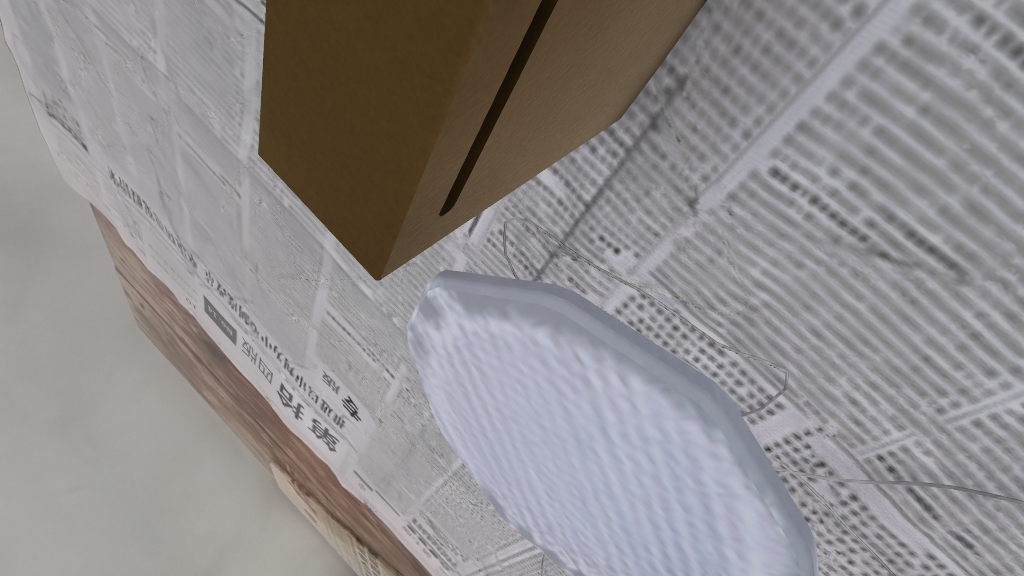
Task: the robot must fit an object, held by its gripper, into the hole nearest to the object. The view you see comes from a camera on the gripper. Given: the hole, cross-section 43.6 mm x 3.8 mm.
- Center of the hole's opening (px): [491, 119]
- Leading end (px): [419, 298]
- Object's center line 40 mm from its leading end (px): [656, 556]
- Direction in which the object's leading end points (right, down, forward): [-0.68, -0.72, 0.09]
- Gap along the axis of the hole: 12 mm
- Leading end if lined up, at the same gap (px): [553, 182]
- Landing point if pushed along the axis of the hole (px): [354, 228]
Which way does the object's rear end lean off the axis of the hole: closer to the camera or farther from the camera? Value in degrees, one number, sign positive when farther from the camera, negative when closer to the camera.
+0.5
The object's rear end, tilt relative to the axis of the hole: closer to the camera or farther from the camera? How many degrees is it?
Farther, 0.5°
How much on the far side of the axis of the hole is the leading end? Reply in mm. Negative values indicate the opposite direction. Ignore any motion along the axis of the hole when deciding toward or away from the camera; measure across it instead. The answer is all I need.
-7
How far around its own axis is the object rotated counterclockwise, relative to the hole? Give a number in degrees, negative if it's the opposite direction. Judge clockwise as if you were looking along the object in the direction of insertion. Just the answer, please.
+1.4
